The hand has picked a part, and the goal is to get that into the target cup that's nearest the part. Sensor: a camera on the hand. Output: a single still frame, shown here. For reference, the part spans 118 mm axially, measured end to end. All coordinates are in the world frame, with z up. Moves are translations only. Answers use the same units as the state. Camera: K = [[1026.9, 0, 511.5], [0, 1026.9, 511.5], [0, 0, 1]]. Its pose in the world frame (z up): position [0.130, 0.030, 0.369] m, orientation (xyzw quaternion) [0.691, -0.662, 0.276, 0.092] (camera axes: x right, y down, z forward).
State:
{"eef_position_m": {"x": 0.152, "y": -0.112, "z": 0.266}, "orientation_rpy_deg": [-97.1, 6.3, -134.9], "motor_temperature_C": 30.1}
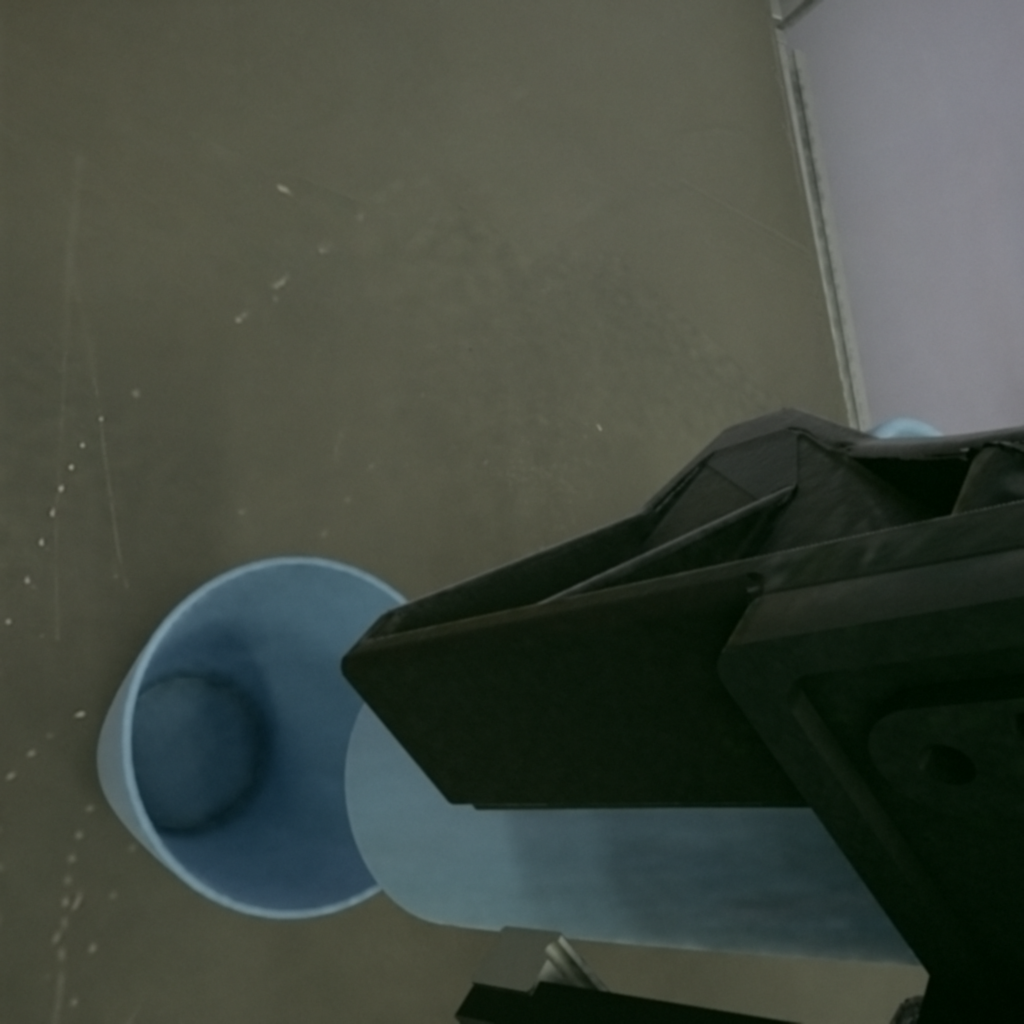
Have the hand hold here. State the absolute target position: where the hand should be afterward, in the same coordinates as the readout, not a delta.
{"x": 0.152, "y": -0.112, "z": 0.266}

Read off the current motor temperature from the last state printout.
30.1 C
